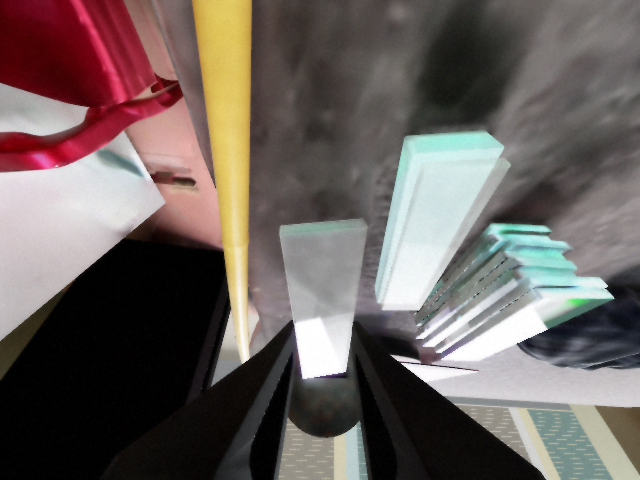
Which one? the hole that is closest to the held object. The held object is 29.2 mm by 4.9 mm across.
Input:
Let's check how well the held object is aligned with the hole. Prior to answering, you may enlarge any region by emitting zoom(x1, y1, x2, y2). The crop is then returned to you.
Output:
zoom(270, 250, 420, 400)
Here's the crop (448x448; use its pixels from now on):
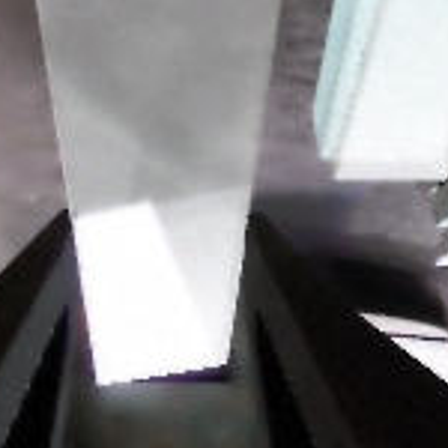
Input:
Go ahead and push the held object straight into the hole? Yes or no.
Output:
No. Swing the held object's rear end 4.6 degrees to the left and 11.0 degrees toward the bottom of the picture, pivoting on its leading end. Turn it 10.1 degrees clockwise, as seen from its rear end. Then push it straight in.
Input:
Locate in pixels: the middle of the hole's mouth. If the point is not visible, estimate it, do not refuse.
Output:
(161, 364)
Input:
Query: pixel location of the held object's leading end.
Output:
(161, 363)
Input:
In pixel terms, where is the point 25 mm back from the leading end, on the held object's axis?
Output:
(161, 311)
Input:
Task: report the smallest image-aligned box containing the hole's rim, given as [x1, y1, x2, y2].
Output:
[95, 348, 229, 381]
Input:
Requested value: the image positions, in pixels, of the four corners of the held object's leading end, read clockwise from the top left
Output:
(96, 361), (222, 341), (227, 364), (97, 385)
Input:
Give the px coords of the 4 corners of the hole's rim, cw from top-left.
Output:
(97, 348), (227, 350), (229, 381), (95, 379)
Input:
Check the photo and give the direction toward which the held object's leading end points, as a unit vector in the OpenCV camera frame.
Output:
[0.01, 0.80, 0.60]
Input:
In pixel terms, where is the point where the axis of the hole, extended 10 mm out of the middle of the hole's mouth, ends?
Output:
(158, 355)
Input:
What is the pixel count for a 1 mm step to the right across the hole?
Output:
4.3
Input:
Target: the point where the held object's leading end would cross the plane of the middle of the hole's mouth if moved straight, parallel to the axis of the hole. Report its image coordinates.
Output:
(162, 366)
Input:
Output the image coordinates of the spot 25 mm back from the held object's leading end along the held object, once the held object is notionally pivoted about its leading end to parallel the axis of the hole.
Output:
(151, 338)
